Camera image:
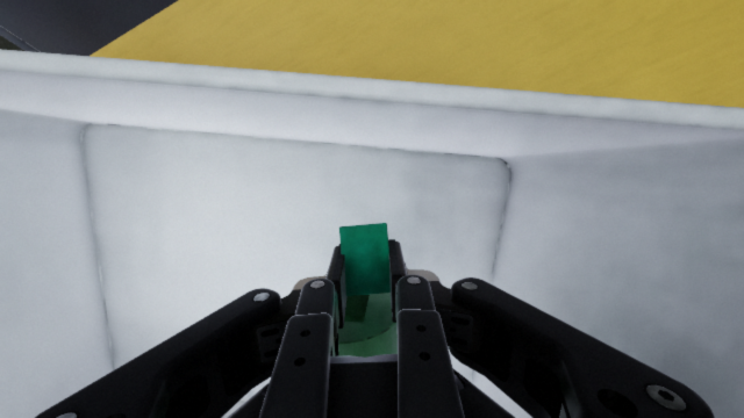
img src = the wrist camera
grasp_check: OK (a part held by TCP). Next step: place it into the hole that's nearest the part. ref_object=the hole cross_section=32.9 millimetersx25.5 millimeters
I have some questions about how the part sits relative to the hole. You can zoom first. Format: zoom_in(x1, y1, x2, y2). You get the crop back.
zoom_in(270, 150, 480, 360)
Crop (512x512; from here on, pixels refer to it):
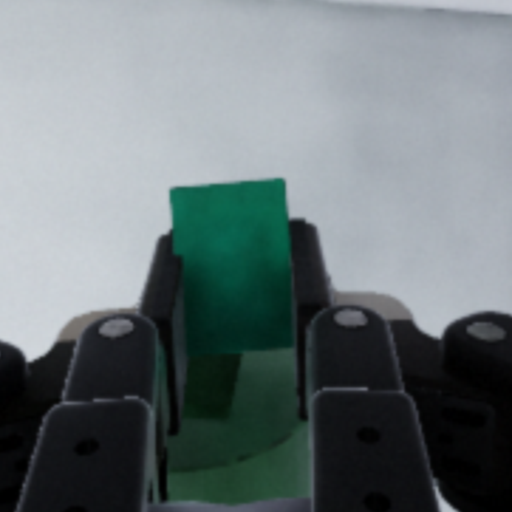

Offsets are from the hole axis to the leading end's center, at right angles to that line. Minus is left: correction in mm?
-13.6 mm

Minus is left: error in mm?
13.6 mm

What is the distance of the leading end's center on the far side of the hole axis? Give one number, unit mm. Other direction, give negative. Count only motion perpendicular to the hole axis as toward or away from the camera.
-5.3

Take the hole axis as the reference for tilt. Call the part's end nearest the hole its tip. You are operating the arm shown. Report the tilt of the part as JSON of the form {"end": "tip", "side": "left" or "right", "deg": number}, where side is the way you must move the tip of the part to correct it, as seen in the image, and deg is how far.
{"end": "tip", "side": "left", "deg": 4}

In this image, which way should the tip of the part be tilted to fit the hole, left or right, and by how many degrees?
Left, 4 degrees

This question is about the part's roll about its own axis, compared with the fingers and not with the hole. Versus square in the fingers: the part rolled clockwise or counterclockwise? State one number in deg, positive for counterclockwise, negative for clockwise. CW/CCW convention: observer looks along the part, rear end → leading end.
-1

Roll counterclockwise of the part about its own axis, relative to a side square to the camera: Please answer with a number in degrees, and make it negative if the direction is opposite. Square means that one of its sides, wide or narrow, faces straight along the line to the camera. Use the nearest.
-2

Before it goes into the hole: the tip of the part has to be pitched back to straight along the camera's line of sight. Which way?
Away from the lens

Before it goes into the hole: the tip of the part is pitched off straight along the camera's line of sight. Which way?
Toward the lens

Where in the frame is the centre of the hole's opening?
(181, 371)

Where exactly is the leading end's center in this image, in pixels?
(242, 335)

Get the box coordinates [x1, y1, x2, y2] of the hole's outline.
[102, 333, 245, 420]

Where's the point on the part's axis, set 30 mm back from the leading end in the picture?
(231, 195)

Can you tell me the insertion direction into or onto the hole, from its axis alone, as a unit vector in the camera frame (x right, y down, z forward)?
[0.00, 0.98, 0.21]

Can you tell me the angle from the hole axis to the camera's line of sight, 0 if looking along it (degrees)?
59 degrees

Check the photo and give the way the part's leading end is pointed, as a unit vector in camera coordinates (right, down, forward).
[0.09, 0.99, -0.07]

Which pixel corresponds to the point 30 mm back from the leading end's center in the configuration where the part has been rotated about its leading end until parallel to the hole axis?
(242, 201)

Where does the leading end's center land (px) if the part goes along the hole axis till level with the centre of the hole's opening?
(243, 383)
